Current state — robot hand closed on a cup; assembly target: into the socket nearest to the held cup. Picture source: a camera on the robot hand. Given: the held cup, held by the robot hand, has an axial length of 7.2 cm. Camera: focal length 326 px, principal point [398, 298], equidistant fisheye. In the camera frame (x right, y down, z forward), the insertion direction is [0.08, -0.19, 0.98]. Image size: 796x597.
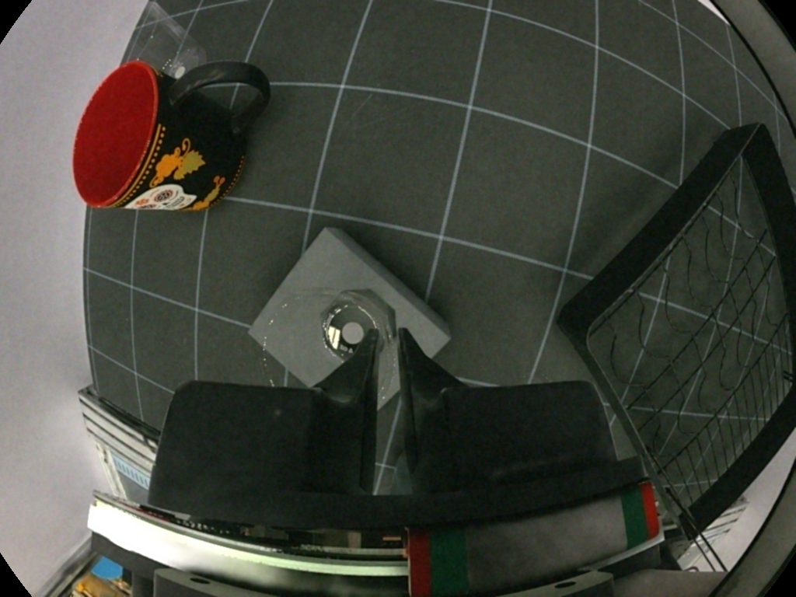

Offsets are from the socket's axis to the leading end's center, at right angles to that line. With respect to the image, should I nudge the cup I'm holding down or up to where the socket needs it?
up
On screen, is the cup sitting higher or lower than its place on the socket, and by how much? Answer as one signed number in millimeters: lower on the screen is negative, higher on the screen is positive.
-1 mm
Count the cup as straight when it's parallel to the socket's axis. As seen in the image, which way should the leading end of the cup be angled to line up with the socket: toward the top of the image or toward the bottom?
top
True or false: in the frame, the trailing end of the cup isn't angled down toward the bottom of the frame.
True
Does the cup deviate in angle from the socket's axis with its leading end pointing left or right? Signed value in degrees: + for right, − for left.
-1
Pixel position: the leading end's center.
[355, 331]
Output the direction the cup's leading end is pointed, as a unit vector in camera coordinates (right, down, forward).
[0.07, -0.07, 0.99]
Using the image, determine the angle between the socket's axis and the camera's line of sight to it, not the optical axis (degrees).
20°
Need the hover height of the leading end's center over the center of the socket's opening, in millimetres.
6 mm
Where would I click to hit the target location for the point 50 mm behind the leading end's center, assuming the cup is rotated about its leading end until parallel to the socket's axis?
[334, 359]
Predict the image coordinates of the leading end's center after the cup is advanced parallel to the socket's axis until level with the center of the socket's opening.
[356, 328]
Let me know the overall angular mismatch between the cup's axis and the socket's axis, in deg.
7°
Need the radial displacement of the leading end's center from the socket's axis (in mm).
1 mm
